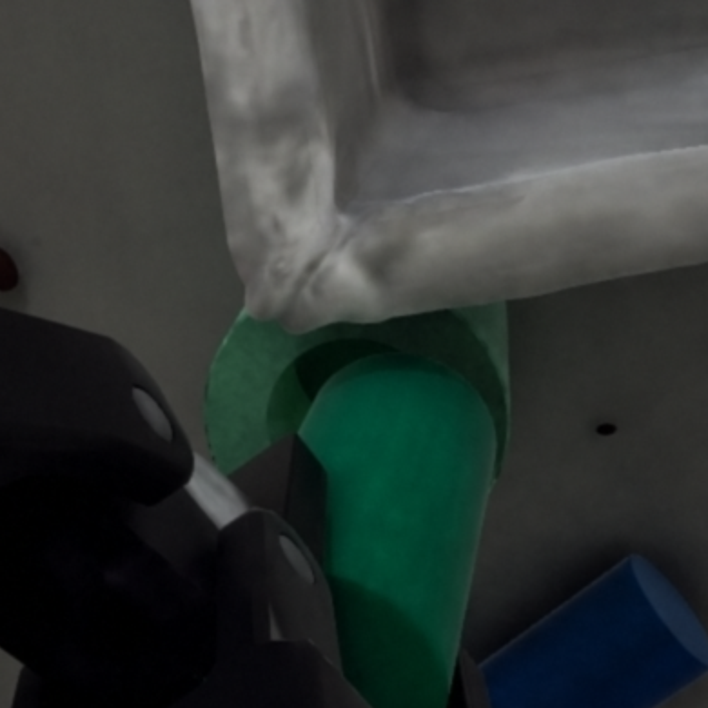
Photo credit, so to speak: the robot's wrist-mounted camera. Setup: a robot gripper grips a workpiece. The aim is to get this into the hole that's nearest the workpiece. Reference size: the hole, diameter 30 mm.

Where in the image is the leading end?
(401, 439)
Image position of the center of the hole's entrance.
(355, 423)
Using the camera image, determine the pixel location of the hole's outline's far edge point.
(338, 502)
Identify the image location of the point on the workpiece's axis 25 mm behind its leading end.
(373, 521)
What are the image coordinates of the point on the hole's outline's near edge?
(372, 340)
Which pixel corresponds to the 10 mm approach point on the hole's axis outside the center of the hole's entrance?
(349, 447)
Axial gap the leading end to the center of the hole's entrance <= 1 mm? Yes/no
no
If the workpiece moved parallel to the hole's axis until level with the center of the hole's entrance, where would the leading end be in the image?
(409, 394)
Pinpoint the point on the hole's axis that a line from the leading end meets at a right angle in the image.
(342, 470)
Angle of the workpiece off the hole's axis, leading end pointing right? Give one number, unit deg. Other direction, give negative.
3.9
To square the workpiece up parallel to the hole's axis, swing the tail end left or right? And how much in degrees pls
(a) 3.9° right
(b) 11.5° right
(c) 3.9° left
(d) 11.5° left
a
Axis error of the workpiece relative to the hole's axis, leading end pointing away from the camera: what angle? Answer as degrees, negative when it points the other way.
-4.6
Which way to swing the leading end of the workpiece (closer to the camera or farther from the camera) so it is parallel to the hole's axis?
farther
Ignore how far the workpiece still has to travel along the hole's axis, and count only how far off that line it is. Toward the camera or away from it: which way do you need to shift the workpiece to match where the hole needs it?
Away
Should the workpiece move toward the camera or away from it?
away
